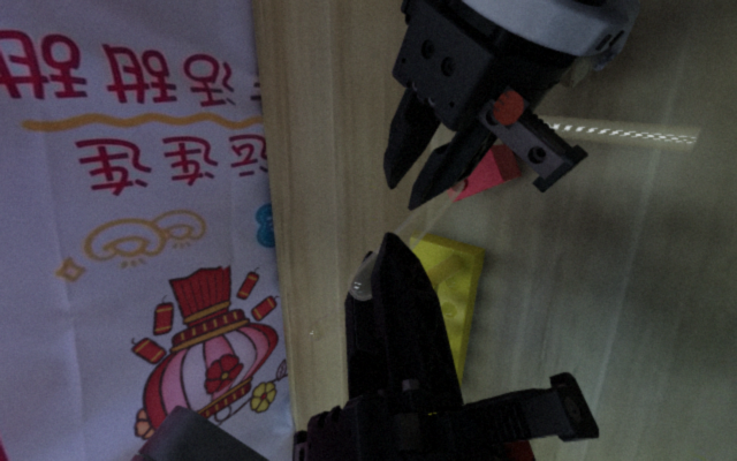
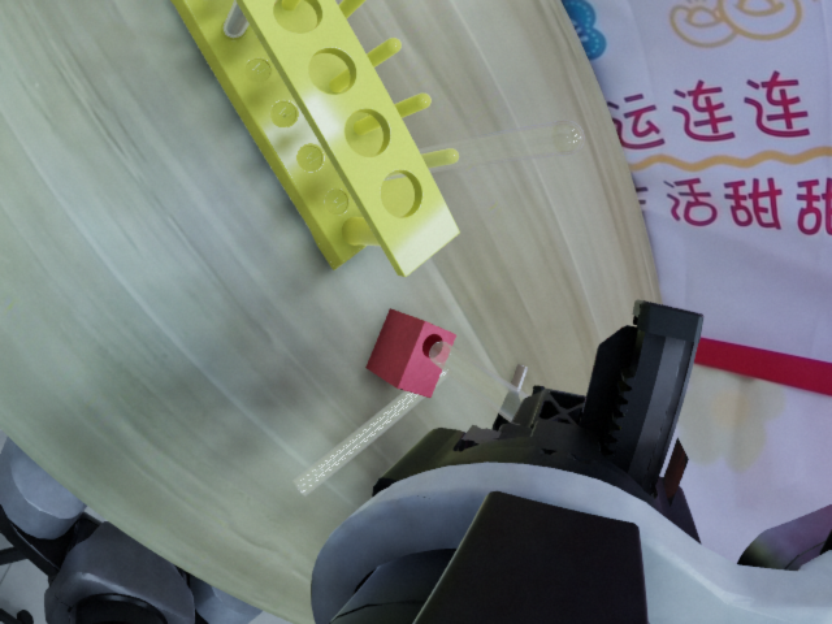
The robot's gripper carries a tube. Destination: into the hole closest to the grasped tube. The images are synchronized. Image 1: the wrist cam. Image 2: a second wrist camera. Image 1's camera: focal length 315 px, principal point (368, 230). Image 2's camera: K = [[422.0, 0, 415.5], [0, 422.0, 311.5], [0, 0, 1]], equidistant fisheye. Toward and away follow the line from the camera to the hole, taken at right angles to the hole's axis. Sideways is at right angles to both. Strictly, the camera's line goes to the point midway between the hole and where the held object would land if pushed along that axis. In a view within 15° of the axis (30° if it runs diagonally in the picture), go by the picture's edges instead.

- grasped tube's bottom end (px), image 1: (455, 184)
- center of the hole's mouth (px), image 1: (458, 182)
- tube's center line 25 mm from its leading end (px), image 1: (445, 194)
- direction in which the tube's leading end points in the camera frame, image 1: [0.49, -0.42, 0.77]
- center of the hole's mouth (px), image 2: (432, 346)
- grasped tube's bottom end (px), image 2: (440, 352)
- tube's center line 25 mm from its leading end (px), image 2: (456, 364)
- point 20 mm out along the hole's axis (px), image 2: (451, 354)
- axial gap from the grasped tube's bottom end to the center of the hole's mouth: 11 mm
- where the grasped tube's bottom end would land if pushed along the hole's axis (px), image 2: (430, 348)
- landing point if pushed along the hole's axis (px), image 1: (461, 182)

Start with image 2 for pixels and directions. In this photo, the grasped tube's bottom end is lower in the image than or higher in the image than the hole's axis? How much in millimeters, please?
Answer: 2 mm lower

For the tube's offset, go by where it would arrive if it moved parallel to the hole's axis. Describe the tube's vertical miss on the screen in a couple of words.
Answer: Too far down

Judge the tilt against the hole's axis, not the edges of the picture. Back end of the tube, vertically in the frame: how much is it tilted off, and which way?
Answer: 5°, down

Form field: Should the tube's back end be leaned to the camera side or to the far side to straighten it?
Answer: The back end should be leaned 14° to the far side.

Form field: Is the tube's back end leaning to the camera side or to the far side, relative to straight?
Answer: The back end leans 14° to the camera side.
